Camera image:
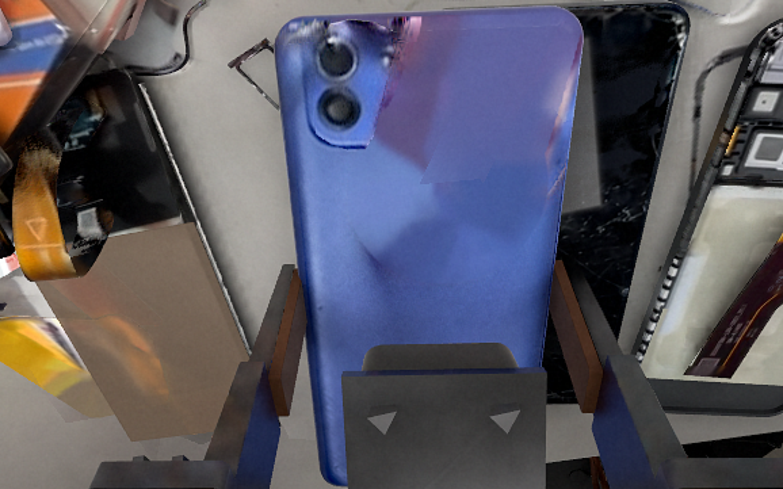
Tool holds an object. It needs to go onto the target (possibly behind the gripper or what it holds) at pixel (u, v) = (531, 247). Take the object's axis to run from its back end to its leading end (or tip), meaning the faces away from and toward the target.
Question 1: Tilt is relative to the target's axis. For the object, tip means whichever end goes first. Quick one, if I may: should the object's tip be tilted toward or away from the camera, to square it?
Toward
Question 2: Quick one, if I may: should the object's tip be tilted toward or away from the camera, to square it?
Toward
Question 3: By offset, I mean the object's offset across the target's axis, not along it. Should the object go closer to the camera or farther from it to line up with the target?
Farther
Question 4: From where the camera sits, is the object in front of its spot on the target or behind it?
in front
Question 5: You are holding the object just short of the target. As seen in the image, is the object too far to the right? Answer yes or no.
No
